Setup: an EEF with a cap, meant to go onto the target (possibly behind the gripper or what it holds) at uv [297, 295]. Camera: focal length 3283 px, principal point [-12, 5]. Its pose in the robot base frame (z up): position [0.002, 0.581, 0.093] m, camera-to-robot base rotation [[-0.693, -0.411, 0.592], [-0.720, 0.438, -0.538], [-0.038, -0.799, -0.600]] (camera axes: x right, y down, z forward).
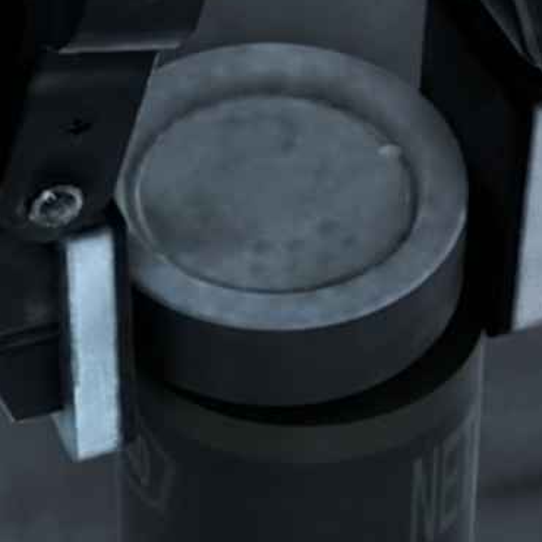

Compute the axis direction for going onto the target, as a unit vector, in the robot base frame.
[0.00, 0.00, -1.00]
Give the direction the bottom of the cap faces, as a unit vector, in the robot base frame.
[0.08, -0.09, -0.99]
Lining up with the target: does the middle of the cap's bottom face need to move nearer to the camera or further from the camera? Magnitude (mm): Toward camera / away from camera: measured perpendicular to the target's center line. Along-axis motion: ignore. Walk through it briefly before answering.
Bottom at [271, 258], target at [297, 295]
Gap along the axis ≈ 5.8 mm
Pushed straight on, it lands at [270, 299]
Its miss has a component of 4.5 px nearer to the camera
Scale that way ≈ 6.21 px/mm
Offset = 4.5 / 6.21 = 0.7 mm
Answer: Further, 0.7 mm
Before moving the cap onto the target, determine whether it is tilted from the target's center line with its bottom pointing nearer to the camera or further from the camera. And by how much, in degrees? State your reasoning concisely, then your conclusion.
If it were straight, the cap would be seen about 49° from end-on
It's seen about 42° from end-on
Its back end leans 49 - 42 = 7° nearer to the camera, so its bottom points further from the camera
Answer: Further, 7°
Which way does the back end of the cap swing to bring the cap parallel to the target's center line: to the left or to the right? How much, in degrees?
0°
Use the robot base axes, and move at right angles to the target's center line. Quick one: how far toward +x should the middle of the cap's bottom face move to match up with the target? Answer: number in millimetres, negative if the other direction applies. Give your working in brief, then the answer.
Move to the right ≈ 2.8 mm, along [-0.75, -0.66, 0.00]
Move further from the camera ≈ 0.7 mm, along [0.66, -0.75, 0.00]
x: 2.8 × -0.75 + 0.7 × 0.66 = -1.6 mm
Answer: -1.6
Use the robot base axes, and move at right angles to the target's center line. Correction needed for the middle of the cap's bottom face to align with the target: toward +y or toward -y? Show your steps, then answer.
Move to the right ≈ 2.8 mm, along [-0.75, -0.66, 0.00]
Move further from the camera ≈ 0.7 mm, along [0.66, -0.75, 0.00]
y: 2.8 × -0.66 + 0.7 × -0.75 = -2.4 mm
Answer: -y
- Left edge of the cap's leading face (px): [81, 253]
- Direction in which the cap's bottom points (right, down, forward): [0.05, 0.72, 0.69]
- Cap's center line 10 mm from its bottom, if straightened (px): [272, 187]
